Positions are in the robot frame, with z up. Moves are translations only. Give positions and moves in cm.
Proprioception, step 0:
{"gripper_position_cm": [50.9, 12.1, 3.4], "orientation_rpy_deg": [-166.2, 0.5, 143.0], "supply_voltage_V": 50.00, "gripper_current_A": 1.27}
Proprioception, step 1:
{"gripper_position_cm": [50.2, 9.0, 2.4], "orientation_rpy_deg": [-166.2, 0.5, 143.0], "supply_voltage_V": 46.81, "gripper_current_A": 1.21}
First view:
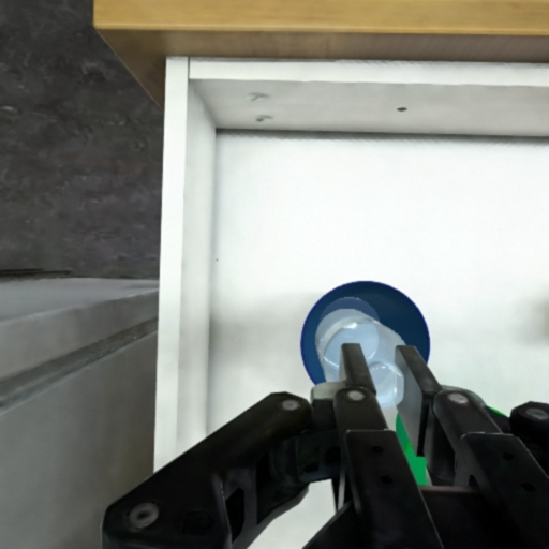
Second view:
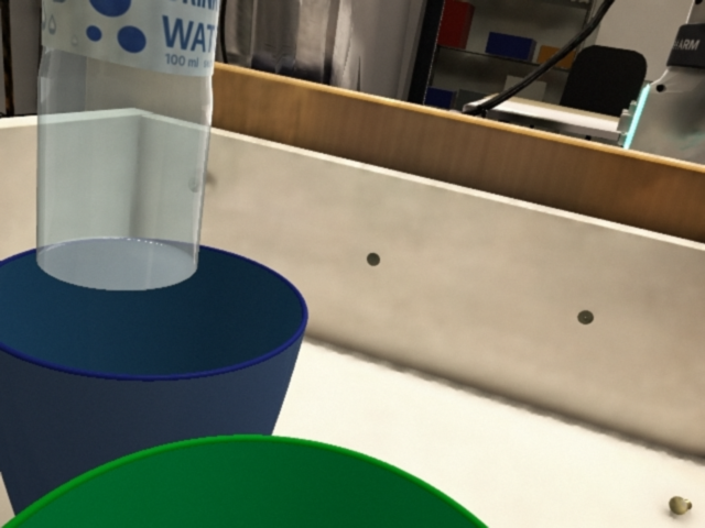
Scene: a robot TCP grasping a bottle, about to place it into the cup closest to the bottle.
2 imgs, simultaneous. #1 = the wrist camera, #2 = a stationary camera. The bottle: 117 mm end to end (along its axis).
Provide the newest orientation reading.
[-166.2, 0.5, 143.0]

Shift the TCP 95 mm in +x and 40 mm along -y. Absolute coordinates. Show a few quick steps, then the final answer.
Now at [50.2, 9.0, 2.4]
Move by [9.5, -4.0, 0.0]
x: 50.2 + 9.5 = 59.7
y: 9.0 - 4.0 = 5.0
z: 2.4 + 0.0 = 2.4
Final answer: [59.7, 5.0, 2.4]
